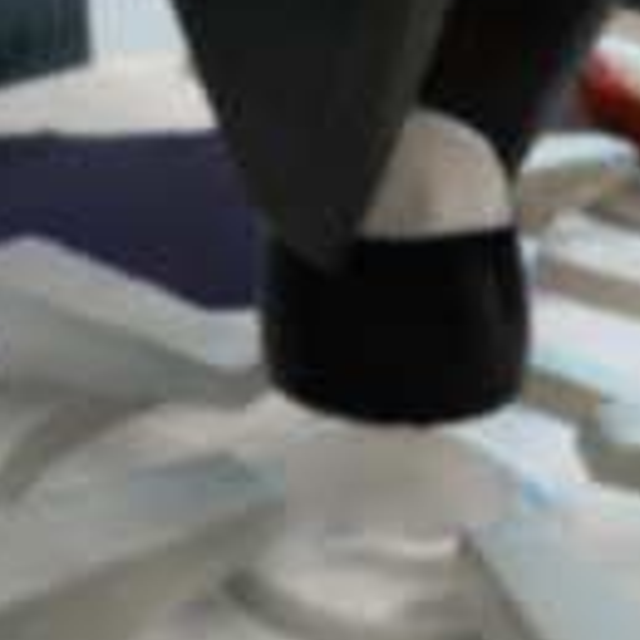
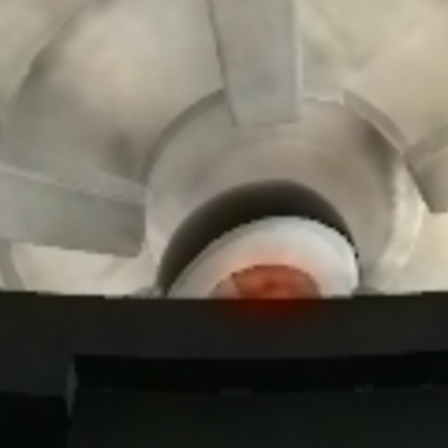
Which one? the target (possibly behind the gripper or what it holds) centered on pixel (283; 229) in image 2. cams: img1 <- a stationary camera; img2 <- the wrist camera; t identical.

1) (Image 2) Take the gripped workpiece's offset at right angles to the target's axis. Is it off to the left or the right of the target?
left
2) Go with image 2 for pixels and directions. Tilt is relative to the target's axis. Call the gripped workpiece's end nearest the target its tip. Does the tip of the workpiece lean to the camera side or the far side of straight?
It leans to the far side, by 9°.
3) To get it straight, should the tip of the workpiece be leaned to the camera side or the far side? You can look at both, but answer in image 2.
Lean it 9° to the camera side.
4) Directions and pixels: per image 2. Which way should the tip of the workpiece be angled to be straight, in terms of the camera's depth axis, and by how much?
Toward the camera, 9°
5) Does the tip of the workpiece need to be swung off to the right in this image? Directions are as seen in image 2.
Yes.
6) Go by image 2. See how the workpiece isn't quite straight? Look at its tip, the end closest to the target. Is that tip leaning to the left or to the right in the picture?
Left
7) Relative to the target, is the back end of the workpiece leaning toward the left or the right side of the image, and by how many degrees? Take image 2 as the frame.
Toward the right side, 4 degrees
